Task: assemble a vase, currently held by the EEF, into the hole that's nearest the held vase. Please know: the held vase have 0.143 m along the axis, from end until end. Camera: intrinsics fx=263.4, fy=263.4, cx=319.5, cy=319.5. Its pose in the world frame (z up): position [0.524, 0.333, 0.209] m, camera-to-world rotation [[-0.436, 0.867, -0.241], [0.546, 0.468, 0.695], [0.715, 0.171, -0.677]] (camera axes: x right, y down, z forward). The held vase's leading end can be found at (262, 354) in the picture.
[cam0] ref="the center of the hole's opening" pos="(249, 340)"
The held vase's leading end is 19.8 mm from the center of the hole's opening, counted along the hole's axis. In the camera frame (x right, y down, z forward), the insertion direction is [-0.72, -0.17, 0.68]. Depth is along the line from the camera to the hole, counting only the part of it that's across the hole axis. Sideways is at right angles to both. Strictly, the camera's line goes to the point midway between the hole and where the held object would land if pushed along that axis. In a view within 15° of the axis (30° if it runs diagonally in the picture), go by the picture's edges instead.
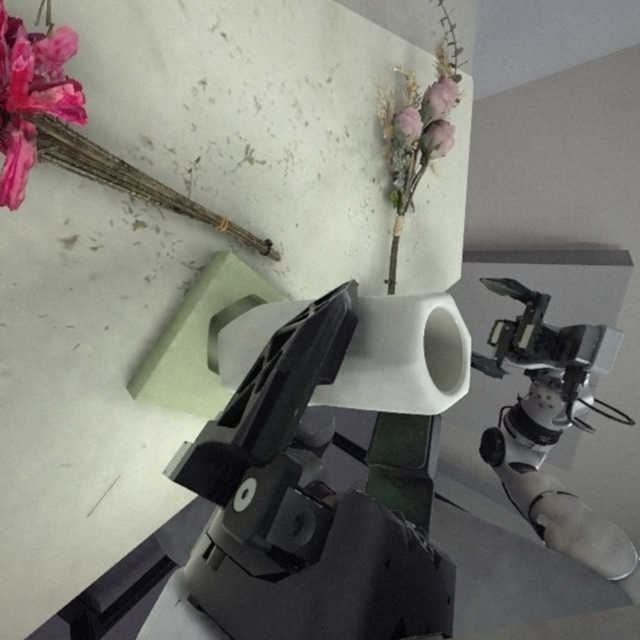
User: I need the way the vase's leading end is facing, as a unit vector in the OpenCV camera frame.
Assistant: [-0.62, 0.11, 0.77]
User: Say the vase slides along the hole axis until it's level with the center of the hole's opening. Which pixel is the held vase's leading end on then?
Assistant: (249, 348)
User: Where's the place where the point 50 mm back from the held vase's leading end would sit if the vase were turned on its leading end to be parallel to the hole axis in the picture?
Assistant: (307, 374)
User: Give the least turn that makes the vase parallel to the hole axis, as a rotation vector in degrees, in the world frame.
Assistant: [-15, 11, 0]
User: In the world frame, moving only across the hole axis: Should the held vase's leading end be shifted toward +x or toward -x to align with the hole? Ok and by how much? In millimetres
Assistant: -x, 5.8 mm
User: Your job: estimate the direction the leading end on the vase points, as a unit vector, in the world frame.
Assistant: [0.19, 0.25, -0.95]
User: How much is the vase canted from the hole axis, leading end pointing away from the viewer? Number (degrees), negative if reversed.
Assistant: +14
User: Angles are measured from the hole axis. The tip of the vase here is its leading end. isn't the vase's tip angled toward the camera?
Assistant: no
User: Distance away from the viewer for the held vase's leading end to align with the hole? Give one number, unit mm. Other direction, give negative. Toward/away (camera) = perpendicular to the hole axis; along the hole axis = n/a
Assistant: -2.8
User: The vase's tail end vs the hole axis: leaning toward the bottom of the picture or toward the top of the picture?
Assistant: Up
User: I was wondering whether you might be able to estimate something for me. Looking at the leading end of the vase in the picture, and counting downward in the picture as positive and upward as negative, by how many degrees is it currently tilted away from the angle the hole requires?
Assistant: +12°
